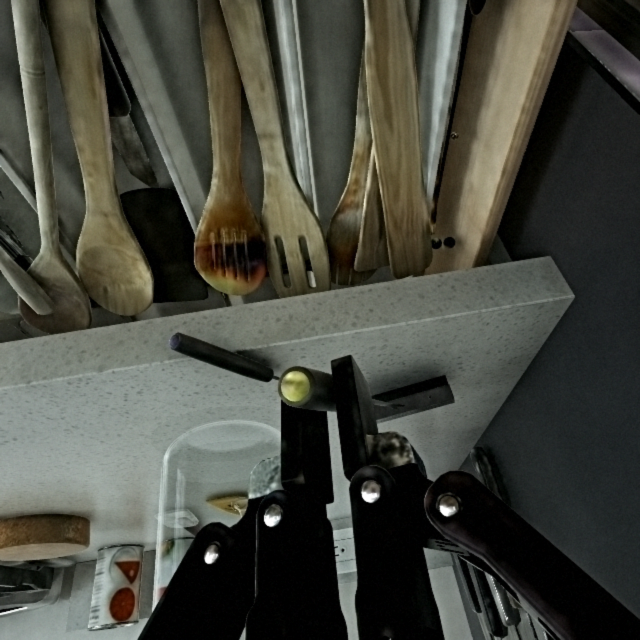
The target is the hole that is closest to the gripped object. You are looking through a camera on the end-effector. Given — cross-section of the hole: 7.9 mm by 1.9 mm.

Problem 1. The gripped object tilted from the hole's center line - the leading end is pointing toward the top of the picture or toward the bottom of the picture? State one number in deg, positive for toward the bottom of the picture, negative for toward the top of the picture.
-3
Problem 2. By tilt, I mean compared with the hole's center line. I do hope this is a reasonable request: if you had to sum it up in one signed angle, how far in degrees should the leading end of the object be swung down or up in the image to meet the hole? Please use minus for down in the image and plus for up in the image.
-3°
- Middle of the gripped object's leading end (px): [400, 407]
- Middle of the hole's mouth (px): [397, 406]
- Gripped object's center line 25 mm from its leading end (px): [396, 406]
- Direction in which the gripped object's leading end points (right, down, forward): [0.30, 0.21, 0.93]
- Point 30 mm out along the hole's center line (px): [391, 402]
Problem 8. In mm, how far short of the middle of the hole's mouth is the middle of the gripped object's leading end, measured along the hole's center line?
Can't tell exactly from nearly end-on: probably 0 to 6 mm. A side view would settle it.
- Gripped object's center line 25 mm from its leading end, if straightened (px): [396, 404]
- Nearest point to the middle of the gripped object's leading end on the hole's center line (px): [396, 406]
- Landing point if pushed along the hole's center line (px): [400, 407]
